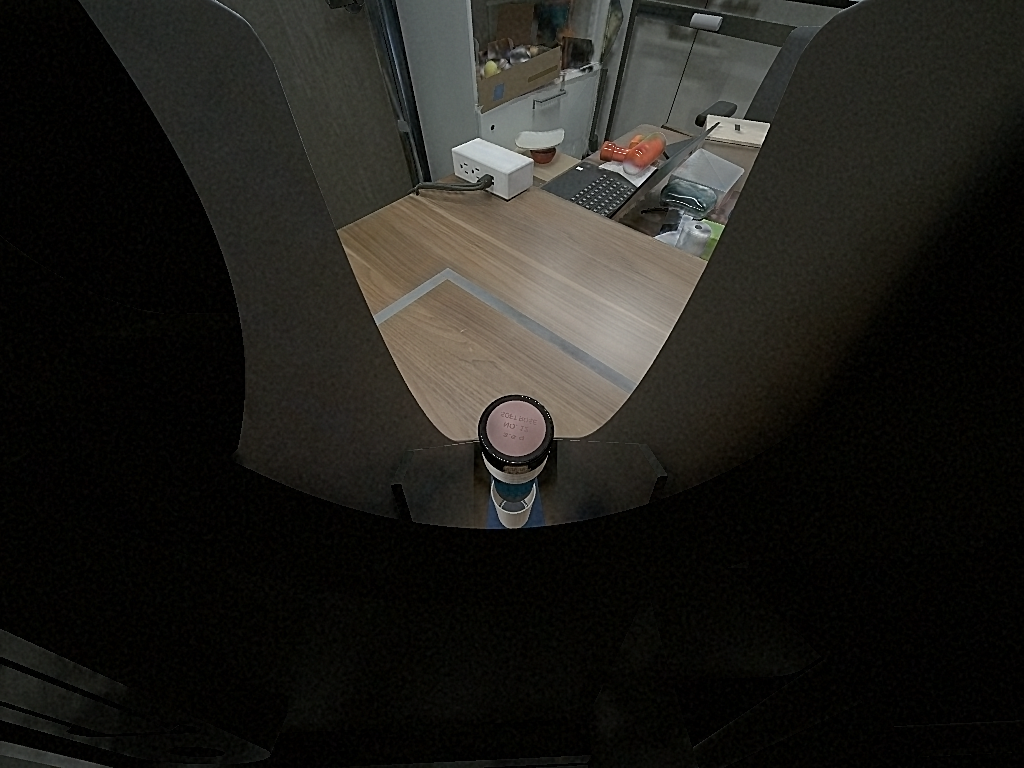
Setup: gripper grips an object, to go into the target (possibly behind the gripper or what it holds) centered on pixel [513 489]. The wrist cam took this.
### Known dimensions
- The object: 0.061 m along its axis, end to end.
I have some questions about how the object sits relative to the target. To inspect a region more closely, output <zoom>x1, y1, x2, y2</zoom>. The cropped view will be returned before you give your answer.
<zoom>470, 440, 580, 550</zoom>
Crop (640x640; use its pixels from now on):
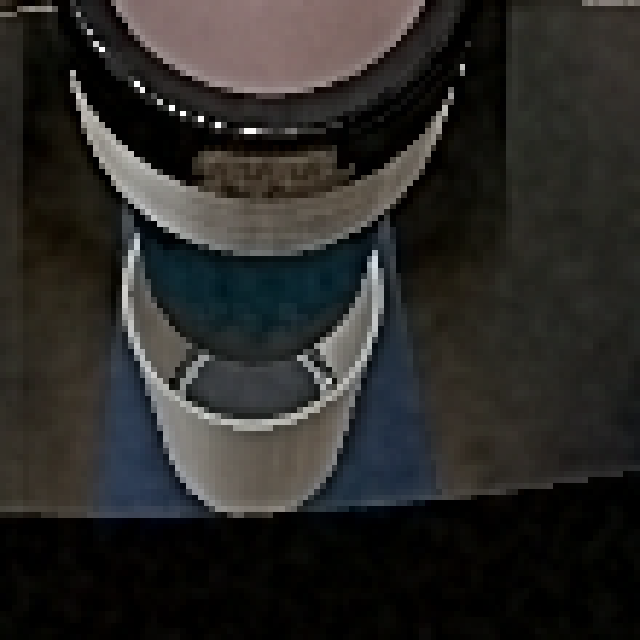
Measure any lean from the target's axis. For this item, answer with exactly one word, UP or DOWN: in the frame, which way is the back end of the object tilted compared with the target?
DOWN
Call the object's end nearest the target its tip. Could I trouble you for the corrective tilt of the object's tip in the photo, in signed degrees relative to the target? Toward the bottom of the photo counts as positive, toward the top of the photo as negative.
+2°
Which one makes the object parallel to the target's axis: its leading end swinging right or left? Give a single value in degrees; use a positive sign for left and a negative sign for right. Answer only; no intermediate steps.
-1
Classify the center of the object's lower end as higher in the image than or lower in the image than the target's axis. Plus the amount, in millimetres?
higher, 1.6 mm
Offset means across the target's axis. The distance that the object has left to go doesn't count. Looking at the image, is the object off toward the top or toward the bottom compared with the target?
It's off toward the top of the image.
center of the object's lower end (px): (254, 246)
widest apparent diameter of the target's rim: 253 px
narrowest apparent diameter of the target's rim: 242 px
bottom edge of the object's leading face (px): (255, 366)
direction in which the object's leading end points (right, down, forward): [0.00, 0.50, 0.87]
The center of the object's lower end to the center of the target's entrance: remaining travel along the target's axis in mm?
Hard to tell from nearly end-on: roughly 2 to 17 mm. A look from the side would help.
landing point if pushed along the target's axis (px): (255, 266)
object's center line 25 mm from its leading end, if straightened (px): (254, 141)
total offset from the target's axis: 1.6 mm
